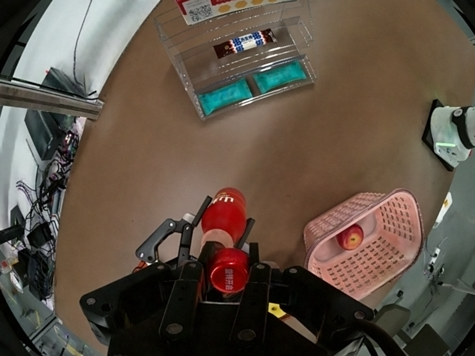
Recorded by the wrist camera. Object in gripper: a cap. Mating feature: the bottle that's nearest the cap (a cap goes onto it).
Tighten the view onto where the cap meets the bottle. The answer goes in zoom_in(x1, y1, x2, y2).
zoom_in(190, 210, 290, 310)
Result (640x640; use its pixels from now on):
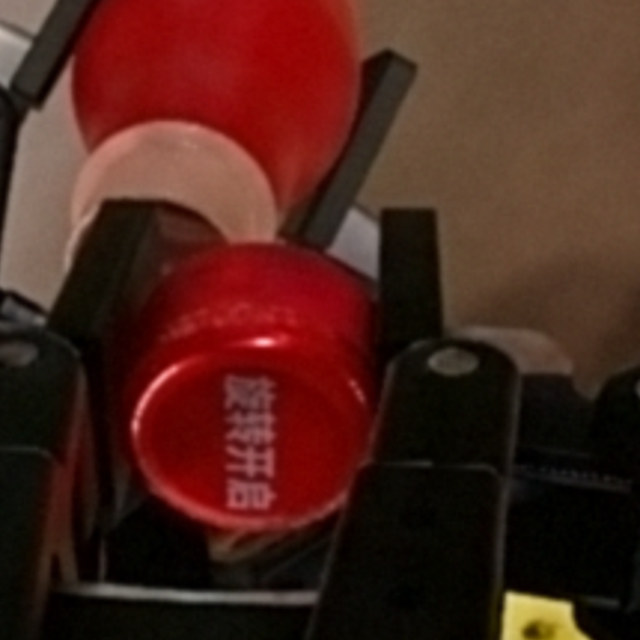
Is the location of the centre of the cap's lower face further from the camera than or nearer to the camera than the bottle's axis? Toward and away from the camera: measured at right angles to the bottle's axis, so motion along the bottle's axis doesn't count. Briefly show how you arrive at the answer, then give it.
Leading end at (261, 343), bottle at (154, 275)
Gap along the axis ≈ 18.1 mm
Pushed straight on, it lands at (272, 272)
Its miss has a component of 31.7 px nearer to the camera
Scale that way ≈ 6.8 px/mm
Offset = 31.7 / 6.8 = 4.7 mm
Answer: nearer
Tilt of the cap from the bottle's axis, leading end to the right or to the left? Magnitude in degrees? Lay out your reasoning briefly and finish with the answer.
Leading end at (261, 343)
10 mm back along its center line: (255, 393)
If it were straight, that would be at (253, 388)
The difference has a component of 3.0 px to the right
At about 9.35 px/mm, that's 3.0 / 9.35 = 0.3 mm
Its tail end leans asin(0.3 / 10) = 2° that way, so its leading end points to the left
Answer: left, 2°
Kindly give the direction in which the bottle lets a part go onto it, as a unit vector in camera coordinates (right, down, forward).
[0.05, -0.12, 0.99]
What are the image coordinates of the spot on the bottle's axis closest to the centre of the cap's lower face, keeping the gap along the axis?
(130, 345)
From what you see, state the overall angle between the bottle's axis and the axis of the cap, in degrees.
3°
